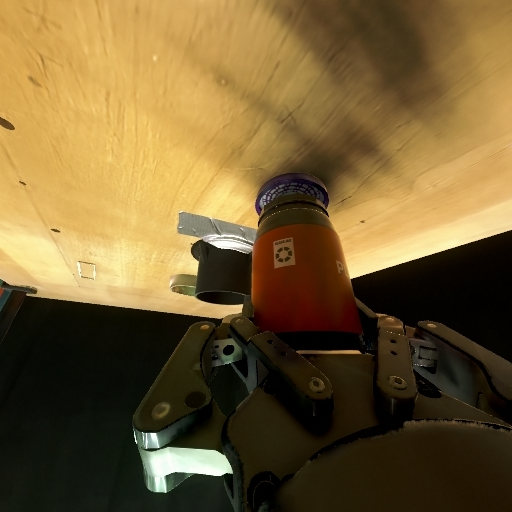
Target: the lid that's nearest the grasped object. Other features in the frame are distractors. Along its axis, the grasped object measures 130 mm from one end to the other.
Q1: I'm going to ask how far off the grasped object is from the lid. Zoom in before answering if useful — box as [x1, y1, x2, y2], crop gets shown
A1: [170, 160, 420, 410]
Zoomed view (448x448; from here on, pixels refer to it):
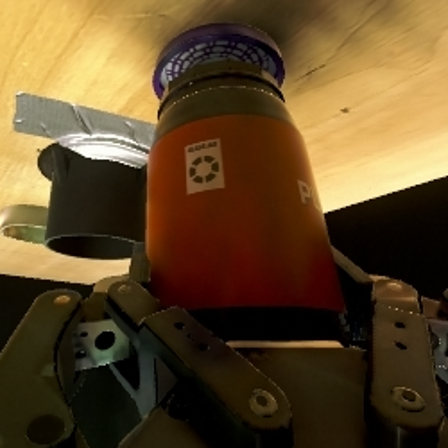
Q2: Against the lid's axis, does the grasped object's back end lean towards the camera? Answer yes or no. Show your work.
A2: If it were straight, the grasped object would be seen about 54° from end-on
It's seen about 51° from end-on
Its back end leans 54 - 51 = 3° towards the camera, so its leading end points away from the camera
=> yes
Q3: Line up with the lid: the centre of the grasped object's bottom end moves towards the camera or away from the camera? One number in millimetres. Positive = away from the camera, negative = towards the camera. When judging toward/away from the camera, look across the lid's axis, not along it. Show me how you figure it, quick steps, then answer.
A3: Leading end at [217, 101], lid at [216, 84]
Gap along the axis ≈ 10.0 mm
Pushed straight in, it lands at [217, 86]
Its miss has a component of 2.0 px away from the camera
Scale that way ≈ 1.23 px/mm
Offset = 2.0 / 1.23 = 1.6 mm
=> -1.6
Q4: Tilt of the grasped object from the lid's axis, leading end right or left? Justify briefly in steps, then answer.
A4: Leading end at [217, 101]
50 mm back along its center line: [227, 190]
If it were straight, that would be at [223, 192]
The difference has a component of 4.3 px right
At about 2.27 px/mm, that's 4.3 / 2.27 = 1.9 mm
Its back end leans asin(1.9 / 50) = 2° that way, so its leading end points left
=> left
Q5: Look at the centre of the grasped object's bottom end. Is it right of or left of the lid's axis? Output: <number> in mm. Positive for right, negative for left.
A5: 0.1
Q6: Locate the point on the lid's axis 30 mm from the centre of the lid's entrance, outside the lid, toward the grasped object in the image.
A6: [219, 133]
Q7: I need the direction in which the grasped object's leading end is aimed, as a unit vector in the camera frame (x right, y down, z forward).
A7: [0.00, -0.88, 0.48]
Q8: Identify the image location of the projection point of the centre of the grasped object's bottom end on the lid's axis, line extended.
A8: [217, 99]
